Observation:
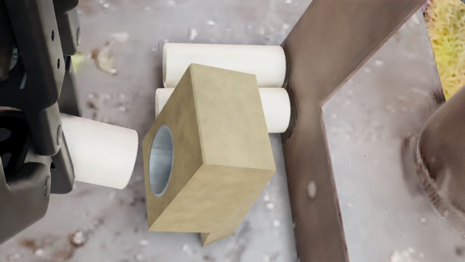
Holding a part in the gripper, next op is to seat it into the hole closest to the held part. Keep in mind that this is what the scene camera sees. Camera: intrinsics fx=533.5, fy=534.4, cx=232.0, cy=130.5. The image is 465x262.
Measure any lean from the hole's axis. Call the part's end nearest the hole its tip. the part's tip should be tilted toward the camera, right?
no

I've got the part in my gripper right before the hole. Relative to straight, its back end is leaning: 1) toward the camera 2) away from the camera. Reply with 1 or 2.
2

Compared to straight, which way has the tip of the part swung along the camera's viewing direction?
Toward the camera

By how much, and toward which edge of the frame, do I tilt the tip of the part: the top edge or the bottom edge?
7° toward the top edge

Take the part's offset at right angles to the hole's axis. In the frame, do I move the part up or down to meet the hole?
up
